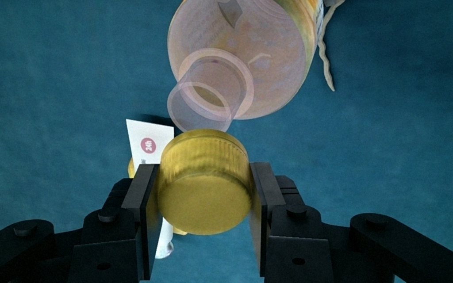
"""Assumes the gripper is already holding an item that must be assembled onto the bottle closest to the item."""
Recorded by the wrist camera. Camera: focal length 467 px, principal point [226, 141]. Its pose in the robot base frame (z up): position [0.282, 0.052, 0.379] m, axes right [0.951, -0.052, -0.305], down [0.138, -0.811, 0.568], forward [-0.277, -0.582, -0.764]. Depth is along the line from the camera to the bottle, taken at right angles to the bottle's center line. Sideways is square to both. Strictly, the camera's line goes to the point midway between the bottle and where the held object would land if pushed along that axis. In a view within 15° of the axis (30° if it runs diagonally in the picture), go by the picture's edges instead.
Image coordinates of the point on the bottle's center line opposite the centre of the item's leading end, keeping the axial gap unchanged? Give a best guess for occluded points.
[179, 139]
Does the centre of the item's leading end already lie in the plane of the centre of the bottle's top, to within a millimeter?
no
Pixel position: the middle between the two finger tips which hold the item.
[205, 196]
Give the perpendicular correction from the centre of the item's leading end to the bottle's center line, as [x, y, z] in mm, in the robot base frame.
[-8.3, 8.9, 0.0]
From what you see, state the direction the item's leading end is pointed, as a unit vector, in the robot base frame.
[-0.34, 0.05, -0.94]
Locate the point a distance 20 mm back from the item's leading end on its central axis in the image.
[205, 205]
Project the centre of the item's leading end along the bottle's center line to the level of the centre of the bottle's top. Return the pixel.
[221, 134]
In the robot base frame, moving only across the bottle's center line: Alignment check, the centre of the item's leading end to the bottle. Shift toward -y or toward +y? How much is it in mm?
+y, 8.9 mm
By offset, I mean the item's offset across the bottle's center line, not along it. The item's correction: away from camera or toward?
Toward the camera.
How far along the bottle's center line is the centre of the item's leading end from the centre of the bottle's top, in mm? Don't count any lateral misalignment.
18.2 mm
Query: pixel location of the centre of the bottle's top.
[198, 111]
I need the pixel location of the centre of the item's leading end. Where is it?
[204, 163]
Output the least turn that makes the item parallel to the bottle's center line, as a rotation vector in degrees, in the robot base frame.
[-3, -20, 0]
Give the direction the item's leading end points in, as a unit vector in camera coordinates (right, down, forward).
[-0.04, -0.62, 0.78]
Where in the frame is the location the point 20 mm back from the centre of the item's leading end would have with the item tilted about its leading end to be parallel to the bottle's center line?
[183, 202]
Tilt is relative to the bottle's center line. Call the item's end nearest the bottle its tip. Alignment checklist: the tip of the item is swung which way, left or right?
left
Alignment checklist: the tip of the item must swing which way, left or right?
right
